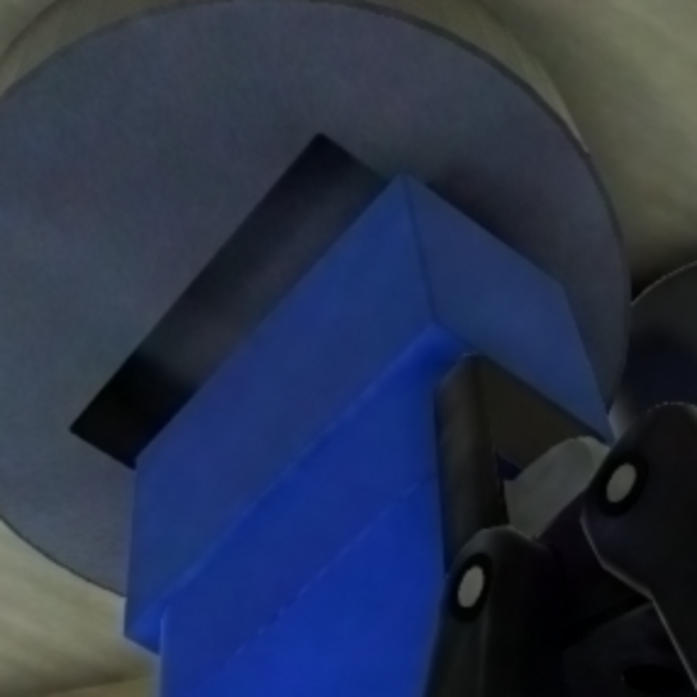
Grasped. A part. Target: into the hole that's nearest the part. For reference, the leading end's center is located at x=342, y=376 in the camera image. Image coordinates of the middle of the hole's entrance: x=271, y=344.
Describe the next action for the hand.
Swing the part's tail end 4.0° toward the viewer, pivoting on its leading end. Move the part 10.4 mm to the left. Then guide it straight in.
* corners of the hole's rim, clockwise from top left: x=319, y=130, x=488, y=254, x=230, y=529, x=66, y=430
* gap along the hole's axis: 11.1 mm
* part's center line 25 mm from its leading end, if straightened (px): x=352, y=472
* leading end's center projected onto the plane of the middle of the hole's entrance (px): x=338, y=338
